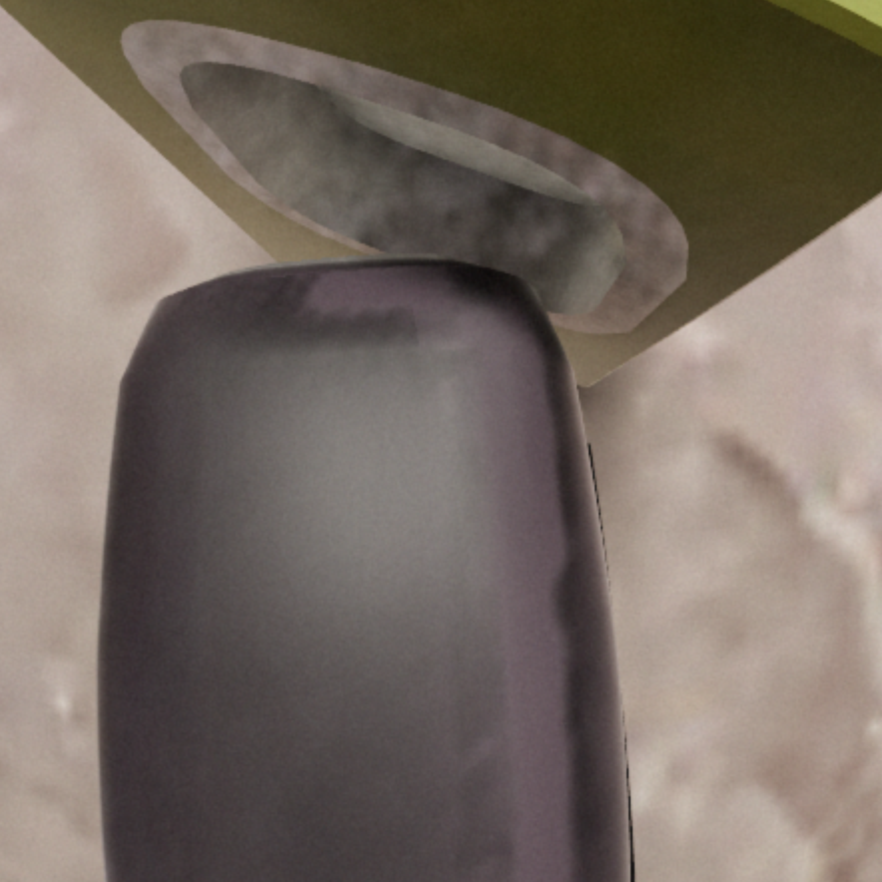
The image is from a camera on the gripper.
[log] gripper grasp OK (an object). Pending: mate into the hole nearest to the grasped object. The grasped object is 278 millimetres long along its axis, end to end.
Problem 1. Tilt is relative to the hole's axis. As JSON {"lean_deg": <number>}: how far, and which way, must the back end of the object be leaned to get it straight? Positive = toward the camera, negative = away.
{"lean_deg": -12}

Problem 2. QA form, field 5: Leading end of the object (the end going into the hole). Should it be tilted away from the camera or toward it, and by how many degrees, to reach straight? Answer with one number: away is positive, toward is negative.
-12°

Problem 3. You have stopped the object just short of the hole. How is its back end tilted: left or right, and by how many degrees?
Right, 24°

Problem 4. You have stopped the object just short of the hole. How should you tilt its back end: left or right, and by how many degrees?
Left, 24°

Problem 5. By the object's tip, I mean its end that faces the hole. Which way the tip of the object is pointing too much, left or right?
It points too much to the left.
